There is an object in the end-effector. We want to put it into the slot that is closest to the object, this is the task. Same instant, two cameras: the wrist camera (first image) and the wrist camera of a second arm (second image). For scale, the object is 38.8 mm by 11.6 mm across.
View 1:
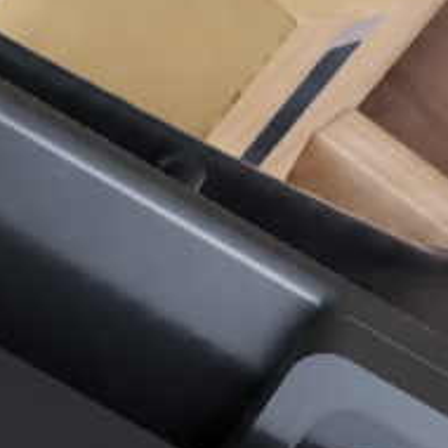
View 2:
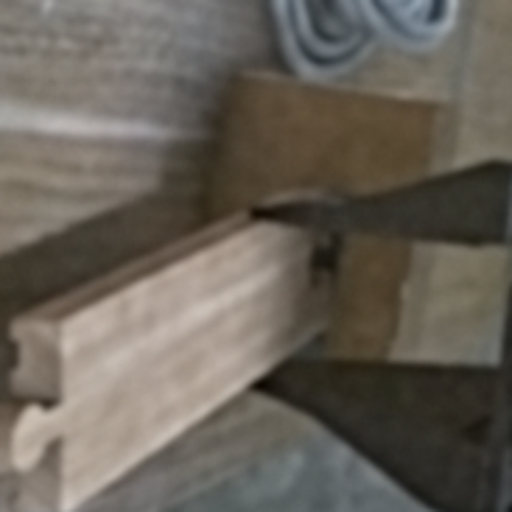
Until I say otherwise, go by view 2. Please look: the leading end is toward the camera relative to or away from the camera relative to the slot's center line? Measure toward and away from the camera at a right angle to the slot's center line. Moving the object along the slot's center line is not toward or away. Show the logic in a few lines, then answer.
View 2: leading end at (311, 256), slot at (311, 276)
View 1: leading end at (271, 218), slot at (262, 147)
Let g be the gap along the axis, d the offset away from view 2's camera, and s the offset downward in view 2
s ≈ -5.3 mm
In view 2 it looks -1.3 mm out along the axis: 0.29 g + 0.96 d + 0.02 s = -1.3
In view 1 it looks 8.0 mm out along the axis: 0.98 g + 0.12 d - 0.16 s = 8.0
Solving: g = 7.7 mm, d = -3.6 mm
=> toward

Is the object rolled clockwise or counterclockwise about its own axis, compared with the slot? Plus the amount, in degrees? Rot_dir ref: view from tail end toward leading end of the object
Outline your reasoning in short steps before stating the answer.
Across its leading end, its midline runs from (310, 188) to (311, 325)
Matched to the slot, that would run from (322, 188) to (300, 325)
So it's rolled about 10° counterclockwise
=> counterclockwise, 10°

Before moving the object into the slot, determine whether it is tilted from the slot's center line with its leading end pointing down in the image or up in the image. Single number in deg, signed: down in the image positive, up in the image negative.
-5

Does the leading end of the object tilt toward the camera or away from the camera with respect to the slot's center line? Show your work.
If it were straight, the object would be seen about 17° from end-on
It's seen about 23° from end-on
Its tail end leans 23 - 17 = 6° away from the camera, so its leading end points toward the camera
=> toward
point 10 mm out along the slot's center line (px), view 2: (301, 280)
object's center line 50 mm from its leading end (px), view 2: (239, 298)
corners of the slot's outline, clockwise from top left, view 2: (304, 203), (347, 209), (319, 349), (275, 343)
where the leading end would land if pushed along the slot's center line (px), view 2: (319, 254)
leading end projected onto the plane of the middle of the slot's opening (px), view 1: (233, 179)

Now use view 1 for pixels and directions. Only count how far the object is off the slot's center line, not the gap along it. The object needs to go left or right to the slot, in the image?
Right

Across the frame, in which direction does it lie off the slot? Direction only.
left
